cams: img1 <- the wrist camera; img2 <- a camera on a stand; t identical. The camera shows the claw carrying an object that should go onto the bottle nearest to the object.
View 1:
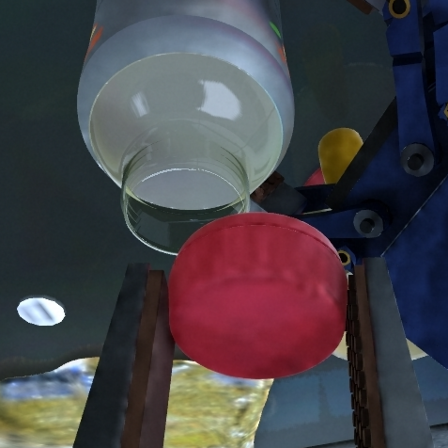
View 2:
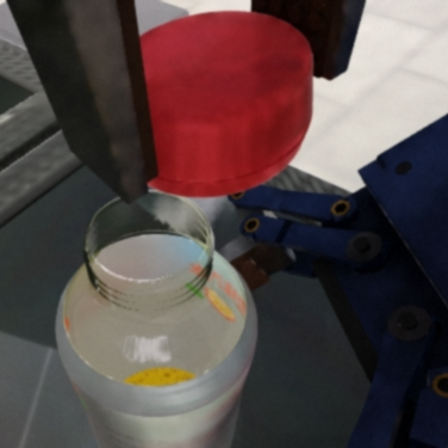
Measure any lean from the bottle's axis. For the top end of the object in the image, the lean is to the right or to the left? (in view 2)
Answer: left
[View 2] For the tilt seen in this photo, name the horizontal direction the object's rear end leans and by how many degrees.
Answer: Left, 4°
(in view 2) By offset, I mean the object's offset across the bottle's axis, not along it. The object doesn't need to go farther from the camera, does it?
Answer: No, it doesn't.
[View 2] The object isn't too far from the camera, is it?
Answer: Yes, it is.
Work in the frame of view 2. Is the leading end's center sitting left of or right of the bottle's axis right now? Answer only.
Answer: right
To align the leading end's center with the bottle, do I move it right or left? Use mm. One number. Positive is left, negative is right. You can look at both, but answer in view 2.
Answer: +14.0
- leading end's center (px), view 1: [258, 270]
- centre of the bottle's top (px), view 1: [185, 214]
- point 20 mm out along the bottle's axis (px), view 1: [184, 277]
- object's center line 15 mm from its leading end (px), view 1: [257, 322]
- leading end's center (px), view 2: [208, 139]
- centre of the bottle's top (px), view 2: [146, 233]
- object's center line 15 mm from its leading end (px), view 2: [205, 72]
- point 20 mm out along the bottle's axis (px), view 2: [140, 165]
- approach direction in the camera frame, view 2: [0.11, 0.59, 0.80]
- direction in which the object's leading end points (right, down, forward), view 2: [0.19, 0.59, 0.79]
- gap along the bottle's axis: 18.5 mm
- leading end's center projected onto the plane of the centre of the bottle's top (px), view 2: [205, 203]
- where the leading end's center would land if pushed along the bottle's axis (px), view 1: [254, 213]
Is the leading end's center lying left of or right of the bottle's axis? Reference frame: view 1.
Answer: right
